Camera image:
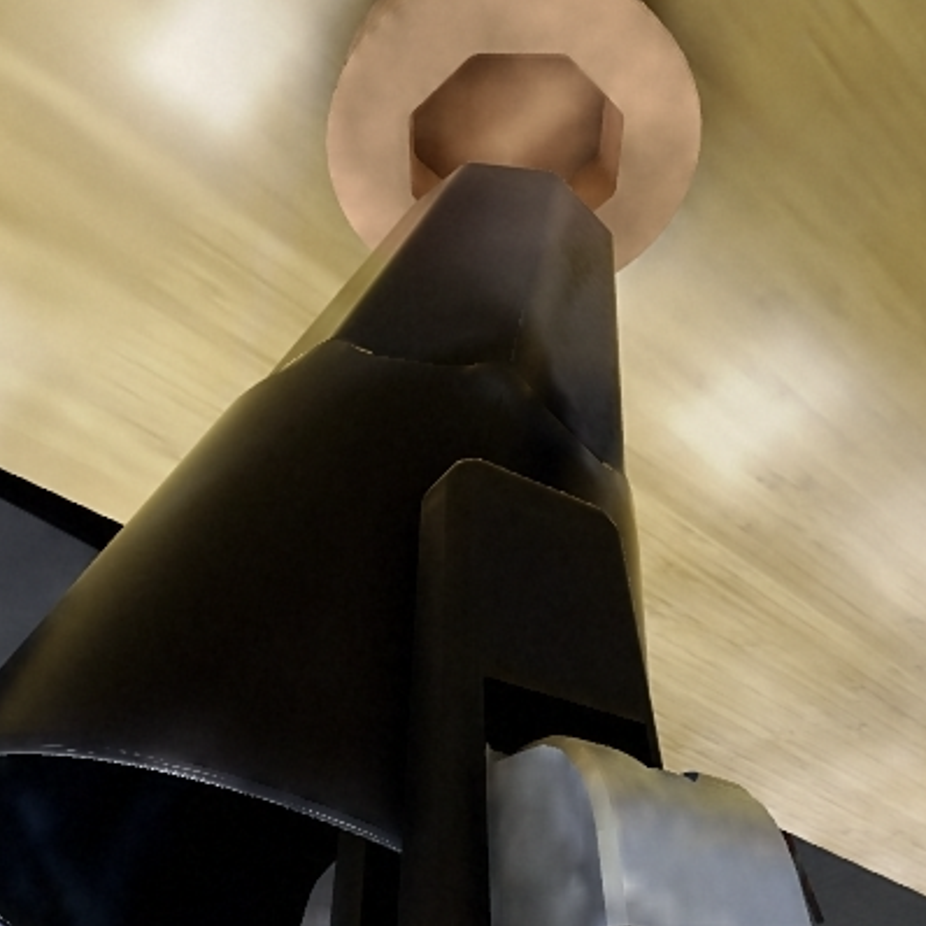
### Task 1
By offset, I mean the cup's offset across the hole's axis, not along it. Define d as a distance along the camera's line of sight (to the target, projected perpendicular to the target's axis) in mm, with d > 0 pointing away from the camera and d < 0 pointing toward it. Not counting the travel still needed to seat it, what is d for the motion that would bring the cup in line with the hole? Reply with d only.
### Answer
-15

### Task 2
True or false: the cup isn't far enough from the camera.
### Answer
False

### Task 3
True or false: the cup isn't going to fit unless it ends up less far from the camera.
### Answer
True

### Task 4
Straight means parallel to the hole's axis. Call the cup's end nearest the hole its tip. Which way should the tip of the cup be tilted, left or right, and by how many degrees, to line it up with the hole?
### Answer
Left, 14 degrees

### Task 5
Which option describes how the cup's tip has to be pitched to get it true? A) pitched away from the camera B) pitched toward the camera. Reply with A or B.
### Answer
B

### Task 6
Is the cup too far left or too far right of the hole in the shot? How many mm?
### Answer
Left, 6 mm

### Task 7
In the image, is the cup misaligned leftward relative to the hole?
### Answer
Yes
